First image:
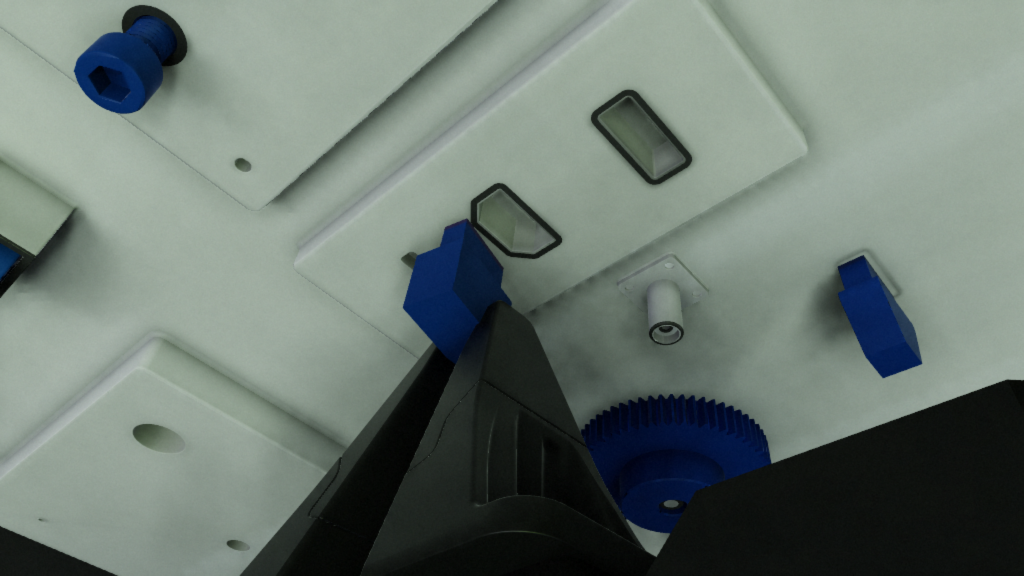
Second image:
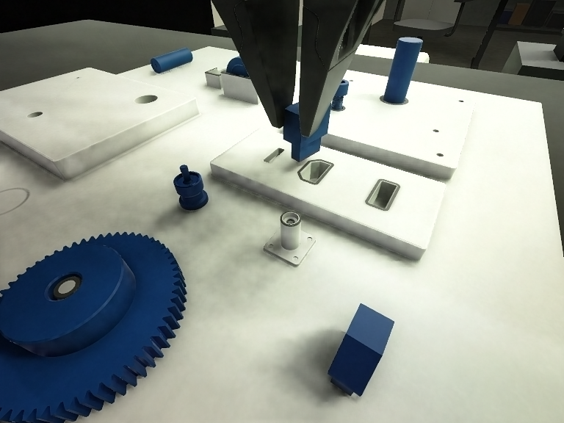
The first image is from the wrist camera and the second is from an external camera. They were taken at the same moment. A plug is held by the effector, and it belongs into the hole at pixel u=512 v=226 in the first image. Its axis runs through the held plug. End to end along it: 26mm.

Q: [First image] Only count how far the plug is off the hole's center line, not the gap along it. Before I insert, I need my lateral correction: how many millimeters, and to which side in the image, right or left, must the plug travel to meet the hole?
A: 8.6 mm, right
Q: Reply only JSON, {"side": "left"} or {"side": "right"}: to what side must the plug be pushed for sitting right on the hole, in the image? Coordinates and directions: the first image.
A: {"side": "right"}
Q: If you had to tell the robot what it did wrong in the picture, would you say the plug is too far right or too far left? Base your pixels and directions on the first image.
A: I'd say it's too far left.
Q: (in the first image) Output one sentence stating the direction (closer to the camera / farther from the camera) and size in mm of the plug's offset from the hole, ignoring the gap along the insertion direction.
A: The plug is 4.4 mm farther from the camera.
